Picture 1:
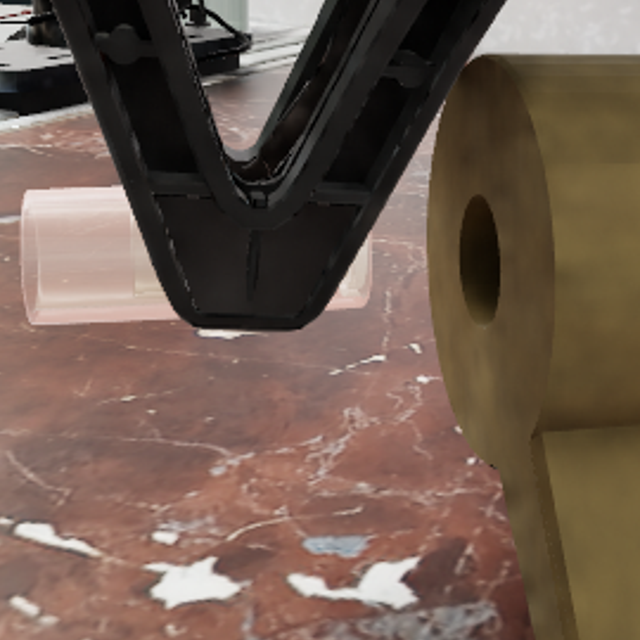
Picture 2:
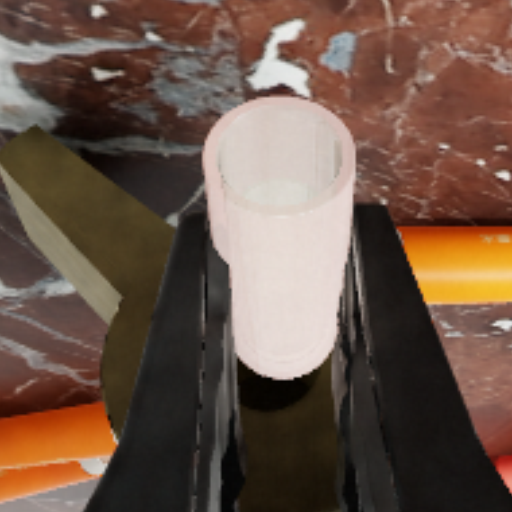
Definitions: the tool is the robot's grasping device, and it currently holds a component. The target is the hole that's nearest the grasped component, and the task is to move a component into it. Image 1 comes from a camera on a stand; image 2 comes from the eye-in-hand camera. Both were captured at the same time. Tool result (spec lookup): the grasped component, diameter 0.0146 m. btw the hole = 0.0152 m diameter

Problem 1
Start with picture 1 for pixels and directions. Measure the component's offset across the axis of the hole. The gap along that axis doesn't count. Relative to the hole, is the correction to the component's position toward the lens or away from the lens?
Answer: Toward the lens

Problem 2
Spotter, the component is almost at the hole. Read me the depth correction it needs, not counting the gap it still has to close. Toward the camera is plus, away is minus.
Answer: +1.8 mm

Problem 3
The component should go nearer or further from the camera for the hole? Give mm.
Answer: Nearer, 1.8 mm.

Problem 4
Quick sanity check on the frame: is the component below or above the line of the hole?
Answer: Above

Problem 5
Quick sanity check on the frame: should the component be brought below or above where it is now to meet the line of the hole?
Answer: Below

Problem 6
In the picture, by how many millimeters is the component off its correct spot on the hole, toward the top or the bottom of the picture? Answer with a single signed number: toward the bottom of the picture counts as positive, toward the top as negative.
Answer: -2.3 mm
